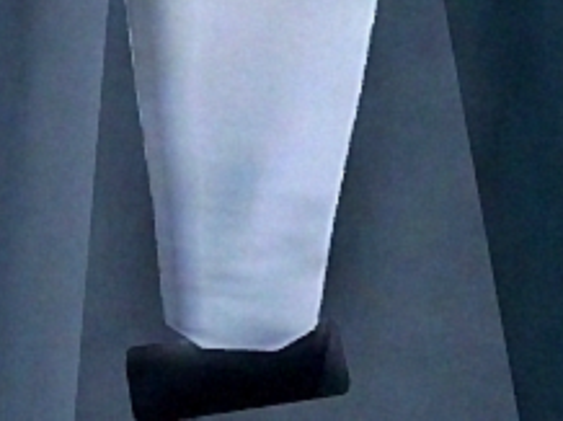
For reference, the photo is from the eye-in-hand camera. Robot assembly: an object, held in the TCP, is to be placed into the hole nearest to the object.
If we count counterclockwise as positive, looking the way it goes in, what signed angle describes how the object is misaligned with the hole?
-12°
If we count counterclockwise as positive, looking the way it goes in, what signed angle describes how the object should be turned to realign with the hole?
12°
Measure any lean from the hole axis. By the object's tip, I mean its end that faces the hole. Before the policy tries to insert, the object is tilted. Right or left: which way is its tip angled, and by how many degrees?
Right, 3 degrees
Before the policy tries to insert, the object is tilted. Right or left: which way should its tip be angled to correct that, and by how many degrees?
Left, 3 degrees
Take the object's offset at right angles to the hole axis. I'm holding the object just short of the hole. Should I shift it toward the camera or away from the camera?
I should shift it toward the camera.
